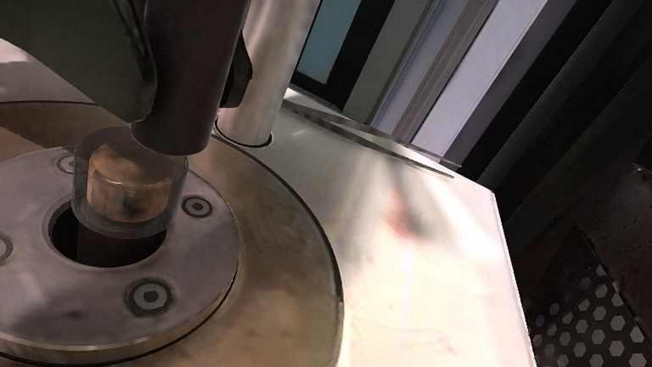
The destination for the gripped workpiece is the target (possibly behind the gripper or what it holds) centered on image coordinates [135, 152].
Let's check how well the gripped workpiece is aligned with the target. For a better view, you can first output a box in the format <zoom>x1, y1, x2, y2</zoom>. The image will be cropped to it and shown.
<zoom>20, 0, 320, 300</zoom>
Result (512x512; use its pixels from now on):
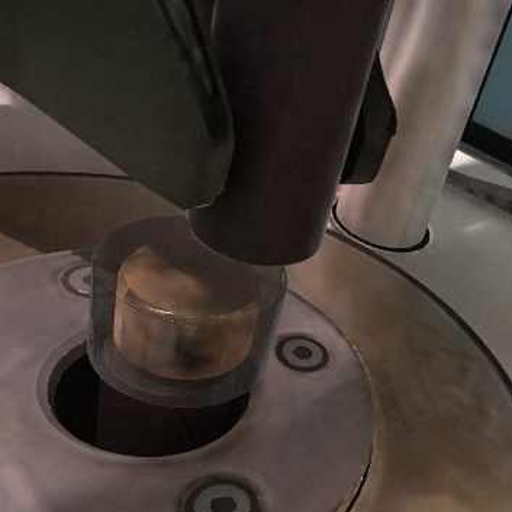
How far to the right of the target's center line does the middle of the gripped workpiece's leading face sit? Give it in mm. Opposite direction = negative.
6.6
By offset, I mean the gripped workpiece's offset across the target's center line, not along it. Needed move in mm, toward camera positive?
1.8 mm
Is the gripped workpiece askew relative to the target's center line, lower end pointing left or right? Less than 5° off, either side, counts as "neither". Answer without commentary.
neither
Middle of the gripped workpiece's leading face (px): [256, 229]
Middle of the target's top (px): [197, 260]
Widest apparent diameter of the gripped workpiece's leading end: 138 px
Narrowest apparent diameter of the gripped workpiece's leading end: 70 px
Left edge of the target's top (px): [95, 242]
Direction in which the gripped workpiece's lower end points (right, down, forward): [-0.39, 0.75, 0.54]
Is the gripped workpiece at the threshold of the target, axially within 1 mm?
No
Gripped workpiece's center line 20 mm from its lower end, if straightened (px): [283, 97]
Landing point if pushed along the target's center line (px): [249, 262]
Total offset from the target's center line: 6.8 mm
